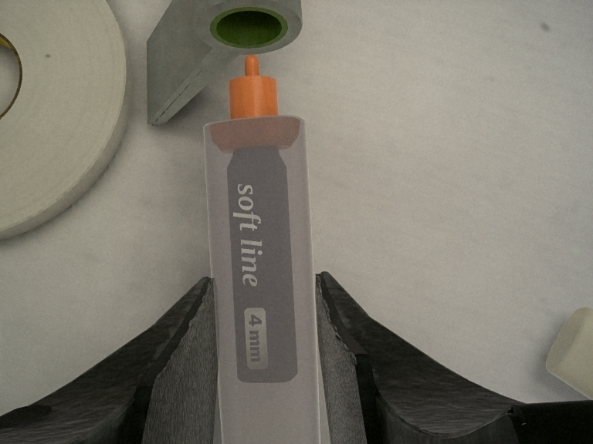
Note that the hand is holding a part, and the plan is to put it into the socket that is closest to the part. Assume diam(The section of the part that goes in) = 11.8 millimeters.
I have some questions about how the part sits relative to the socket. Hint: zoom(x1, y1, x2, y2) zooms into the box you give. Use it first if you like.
zoom(150, 0, 390, 240)
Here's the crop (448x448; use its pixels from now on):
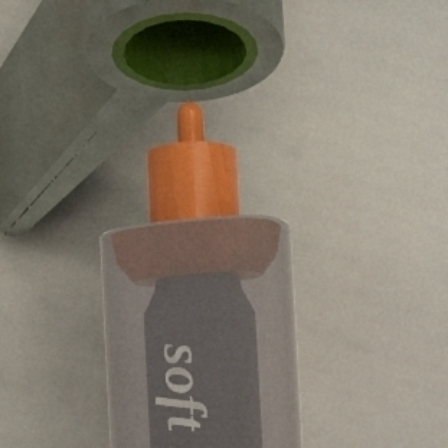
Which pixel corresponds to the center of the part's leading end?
(189, 102)
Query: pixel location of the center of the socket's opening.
(185, 54)
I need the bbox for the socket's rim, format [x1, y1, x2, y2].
[124, 20, 245, 84]
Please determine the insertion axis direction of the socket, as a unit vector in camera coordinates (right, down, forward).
[-0.06, -0.98, 0.21]
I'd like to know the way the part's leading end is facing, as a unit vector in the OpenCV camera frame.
[-0.05, -1.00, 0.03]
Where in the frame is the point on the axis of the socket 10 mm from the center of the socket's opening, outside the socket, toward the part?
(188, 124)
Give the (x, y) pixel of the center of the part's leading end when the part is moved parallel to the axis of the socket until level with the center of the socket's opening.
(186, 55)
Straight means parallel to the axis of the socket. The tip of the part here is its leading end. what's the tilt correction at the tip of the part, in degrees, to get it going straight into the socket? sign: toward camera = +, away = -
-10°
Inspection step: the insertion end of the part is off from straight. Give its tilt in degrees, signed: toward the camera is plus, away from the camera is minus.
10°
